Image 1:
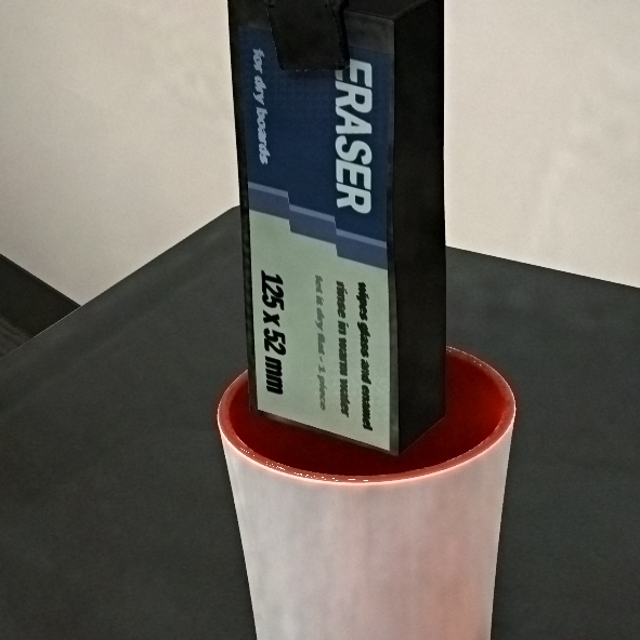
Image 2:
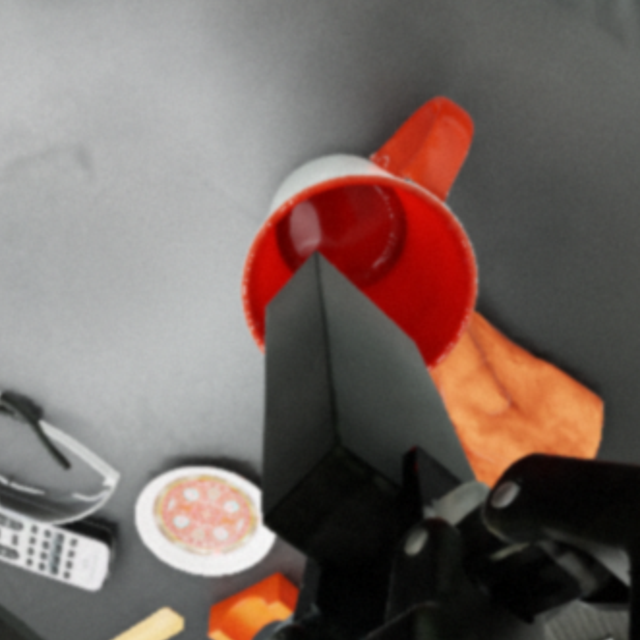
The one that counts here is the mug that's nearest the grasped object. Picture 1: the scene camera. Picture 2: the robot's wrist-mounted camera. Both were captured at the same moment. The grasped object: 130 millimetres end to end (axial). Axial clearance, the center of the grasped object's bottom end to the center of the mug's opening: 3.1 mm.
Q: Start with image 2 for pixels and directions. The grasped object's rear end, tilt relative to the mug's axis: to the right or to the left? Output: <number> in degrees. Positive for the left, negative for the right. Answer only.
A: -0.3
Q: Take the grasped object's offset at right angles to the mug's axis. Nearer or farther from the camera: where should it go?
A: nearer
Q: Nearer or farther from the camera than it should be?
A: farther
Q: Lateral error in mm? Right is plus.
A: -10.3 mm
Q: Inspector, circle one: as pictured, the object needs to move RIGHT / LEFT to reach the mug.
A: Right
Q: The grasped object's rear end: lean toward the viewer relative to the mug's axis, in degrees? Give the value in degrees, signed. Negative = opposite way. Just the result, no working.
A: -0.3
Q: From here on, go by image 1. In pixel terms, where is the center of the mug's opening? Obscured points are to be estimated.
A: (365, 403)
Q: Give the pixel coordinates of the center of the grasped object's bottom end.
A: (346, 414)
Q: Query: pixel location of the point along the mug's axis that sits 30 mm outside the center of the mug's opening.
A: (362, 314)
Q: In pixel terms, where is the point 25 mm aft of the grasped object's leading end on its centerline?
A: (344, 340)
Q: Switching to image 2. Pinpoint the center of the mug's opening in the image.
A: (361, 293)
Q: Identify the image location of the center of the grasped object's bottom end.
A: (341, 322)
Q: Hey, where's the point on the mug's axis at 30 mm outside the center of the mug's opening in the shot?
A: (371, 322)
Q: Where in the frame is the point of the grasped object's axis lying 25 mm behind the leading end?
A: (347, 350)
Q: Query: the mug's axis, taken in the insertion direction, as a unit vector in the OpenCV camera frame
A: [-0.09, -0.22, 0.97]
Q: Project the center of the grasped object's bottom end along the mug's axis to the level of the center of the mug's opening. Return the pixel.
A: (340, 319)
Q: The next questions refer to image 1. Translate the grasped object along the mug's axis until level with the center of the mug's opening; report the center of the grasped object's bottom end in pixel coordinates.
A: (346, 423)
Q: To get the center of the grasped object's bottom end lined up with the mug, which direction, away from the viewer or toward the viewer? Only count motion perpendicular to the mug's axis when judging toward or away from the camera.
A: away
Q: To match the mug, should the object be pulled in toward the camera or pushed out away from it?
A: Pushed out
